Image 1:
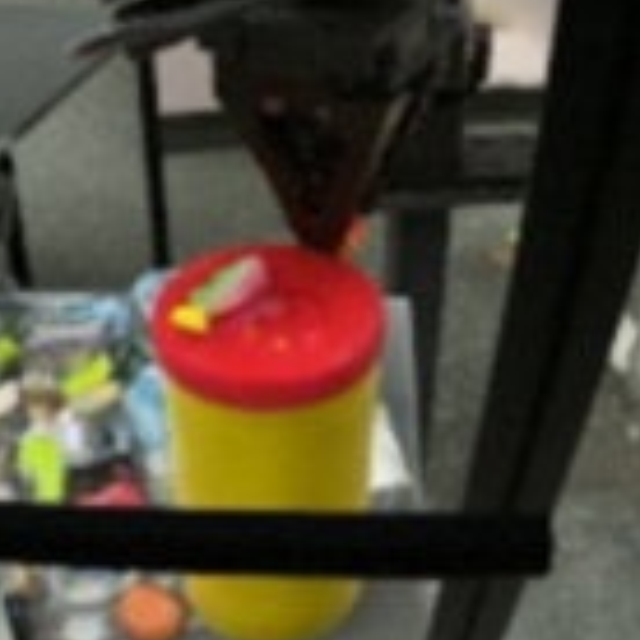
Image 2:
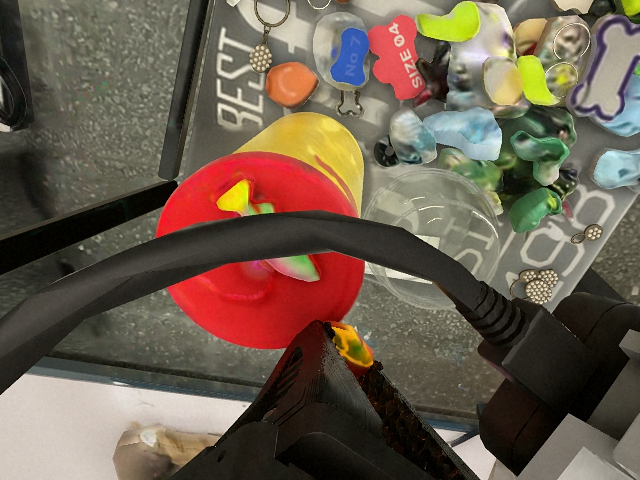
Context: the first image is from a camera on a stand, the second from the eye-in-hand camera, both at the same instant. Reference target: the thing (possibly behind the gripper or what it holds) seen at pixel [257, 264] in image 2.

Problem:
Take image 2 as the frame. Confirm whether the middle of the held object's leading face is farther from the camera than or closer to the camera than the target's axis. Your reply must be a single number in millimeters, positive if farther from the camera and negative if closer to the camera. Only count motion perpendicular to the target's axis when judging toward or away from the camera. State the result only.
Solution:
28.2
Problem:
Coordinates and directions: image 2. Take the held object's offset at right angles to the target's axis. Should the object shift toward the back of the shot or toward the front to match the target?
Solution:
Toward the front
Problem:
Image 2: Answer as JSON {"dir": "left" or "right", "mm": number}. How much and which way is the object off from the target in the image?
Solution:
{"dir": "right", "mm": 40.4}
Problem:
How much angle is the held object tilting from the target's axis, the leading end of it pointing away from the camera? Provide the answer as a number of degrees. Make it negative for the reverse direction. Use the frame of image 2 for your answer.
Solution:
-0.4
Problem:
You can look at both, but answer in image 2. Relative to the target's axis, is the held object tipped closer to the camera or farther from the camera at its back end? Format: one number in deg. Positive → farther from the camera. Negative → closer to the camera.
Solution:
0.4
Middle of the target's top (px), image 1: (267, 306)
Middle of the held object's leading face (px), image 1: (332, 236)
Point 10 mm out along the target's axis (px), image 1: (267, 284)
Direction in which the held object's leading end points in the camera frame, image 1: [0.05, 0.82, 0.57]
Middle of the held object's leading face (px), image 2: (336, 347)
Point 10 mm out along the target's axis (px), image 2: (252, 276)
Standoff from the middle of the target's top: 3.8 mm
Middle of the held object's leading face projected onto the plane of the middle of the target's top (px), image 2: (337, 342)
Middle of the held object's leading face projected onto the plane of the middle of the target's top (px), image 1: (332, 244)
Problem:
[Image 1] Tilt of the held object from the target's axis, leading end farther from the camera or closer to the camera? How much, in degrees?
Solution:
0.1 degrees farther
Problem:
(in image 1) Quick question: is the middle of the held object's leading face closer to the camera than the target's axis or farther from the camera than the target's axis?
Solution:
Farther
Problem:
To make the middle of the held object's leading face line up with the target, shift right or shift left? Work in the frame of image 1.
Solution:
Left
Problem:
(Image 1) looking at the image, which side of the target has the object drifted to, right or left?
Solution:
right
